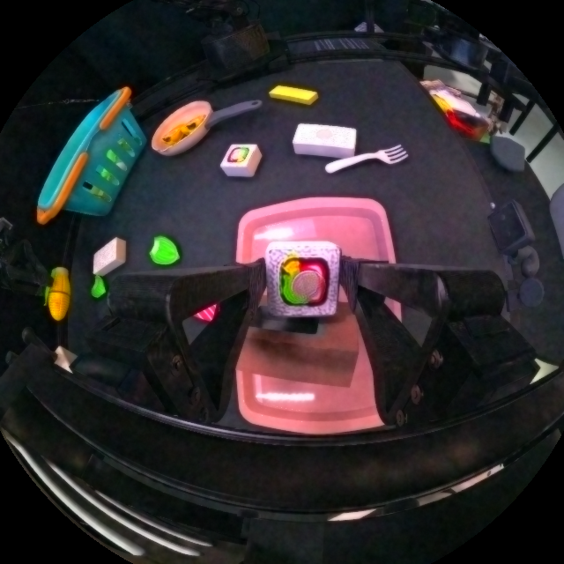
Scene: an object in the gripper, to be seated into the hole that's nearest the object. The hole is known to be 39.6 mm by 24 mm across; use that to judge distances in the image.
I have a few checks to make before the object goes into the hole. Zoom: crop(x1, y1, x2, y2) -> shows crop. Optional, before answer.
crop(200, 190, 390, 380)
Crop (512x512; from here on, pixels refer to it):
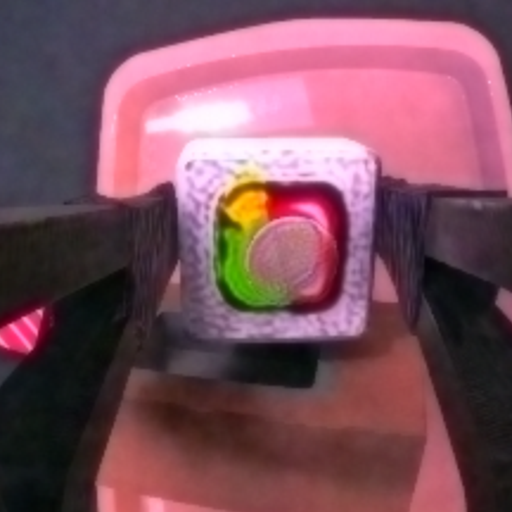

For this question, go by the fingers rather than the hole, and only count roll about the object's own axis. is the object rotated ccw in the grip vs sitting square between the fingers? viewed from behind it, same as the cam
yes

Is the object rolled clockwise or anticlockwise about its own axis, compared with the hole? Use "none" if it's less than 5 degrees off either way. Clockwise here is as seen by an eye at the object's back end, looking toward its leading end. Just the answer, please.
anticlockwise

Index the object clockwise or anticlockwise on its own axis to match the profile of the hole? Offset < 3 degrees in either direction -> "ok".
clockwise

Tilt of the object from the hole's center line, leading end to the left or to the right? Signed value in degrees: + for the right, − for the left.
-1

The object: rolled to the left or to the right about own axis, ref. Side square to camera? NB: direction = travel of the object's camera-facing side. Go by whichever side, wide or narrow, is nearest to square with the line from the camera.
right

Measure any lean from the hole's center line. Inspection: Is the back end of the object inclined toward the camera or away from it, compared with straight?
The back end is inclined 8° away from the camera.

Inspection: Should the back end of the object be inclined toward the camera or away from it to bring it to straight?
The back end should be inclined 8° toward the camera.

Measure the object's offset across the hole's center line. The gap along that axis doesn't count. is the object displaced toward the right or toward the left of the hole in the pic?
toward the right

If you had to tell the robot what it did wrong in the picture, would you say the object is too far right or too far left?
I'd say it's too far right.
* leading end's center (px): (273, 324)
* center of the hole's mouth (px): (228, 346)
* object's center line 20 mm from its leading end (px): (275, 232)
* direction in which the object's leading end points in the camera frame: [0.01, 0.96, 0.27]
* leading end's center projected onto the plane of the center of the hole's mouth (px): (272, 348)
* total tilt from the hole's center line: 8 degrees
